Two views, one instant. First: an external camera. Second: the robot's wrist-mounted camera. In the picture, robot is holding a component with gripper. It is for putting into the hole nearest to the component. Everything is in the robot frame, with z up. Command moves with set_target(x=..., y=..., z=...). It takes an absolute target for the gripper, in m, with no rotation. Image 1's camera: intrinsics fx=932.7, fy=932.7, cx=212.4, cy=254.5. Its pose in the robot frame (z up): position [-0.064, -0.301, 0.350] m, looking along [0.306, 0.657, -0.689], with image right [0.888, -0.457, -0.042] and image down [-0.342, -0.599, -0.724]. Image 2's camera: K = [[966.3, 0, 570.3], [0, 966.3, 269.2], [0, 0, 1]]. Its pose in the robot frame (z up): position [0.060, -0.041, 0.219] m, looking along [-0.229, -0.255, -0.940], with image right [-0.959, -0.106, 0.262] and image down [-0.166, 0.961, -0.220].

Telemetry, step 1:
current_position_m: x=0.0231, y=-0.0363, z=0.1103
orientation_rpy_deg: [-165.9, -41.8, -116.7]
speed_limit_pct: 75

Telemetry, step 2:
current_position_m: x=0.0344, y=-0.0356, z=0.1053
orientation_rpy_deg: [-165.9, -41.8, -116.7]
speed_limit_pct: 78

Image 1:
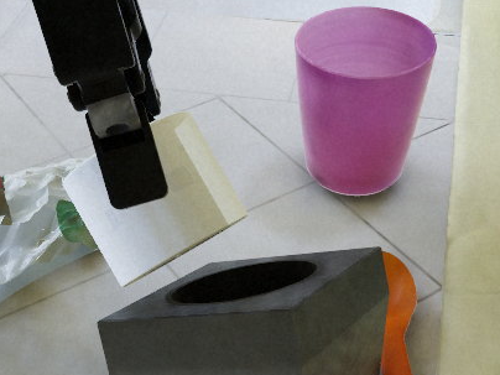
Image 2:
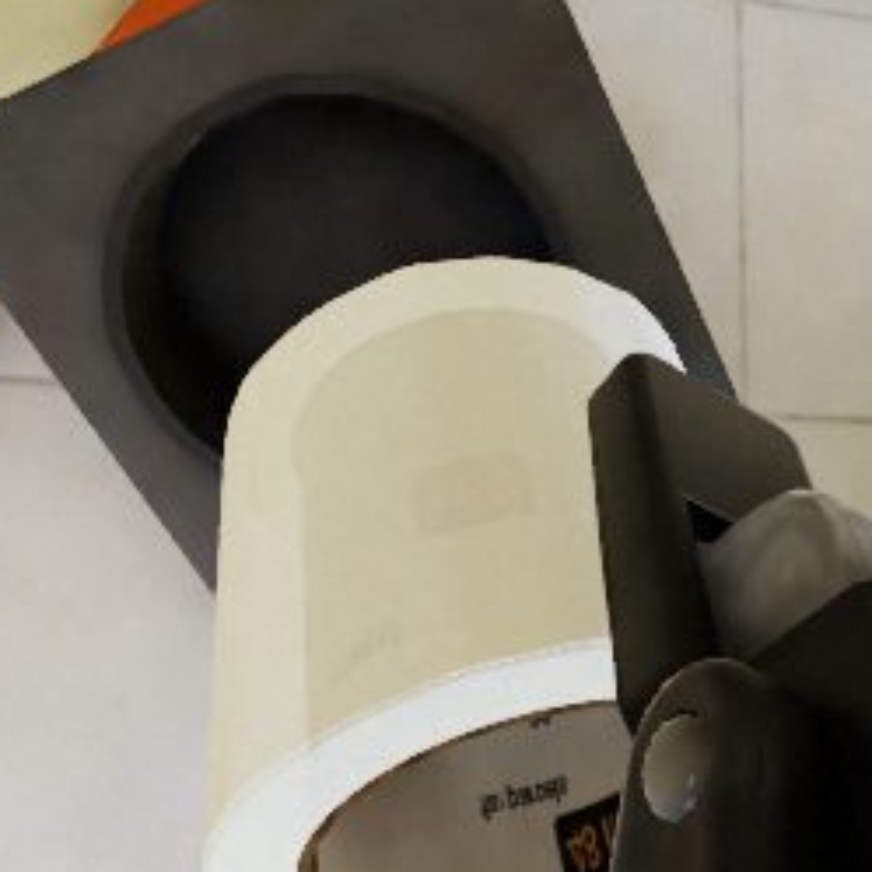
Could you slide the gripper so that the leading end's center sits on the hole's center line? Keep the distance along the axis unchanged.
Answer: set_target(x=0.0534, y=-0.0426, z=0.1079)
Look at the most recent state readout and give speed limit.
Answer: 78%
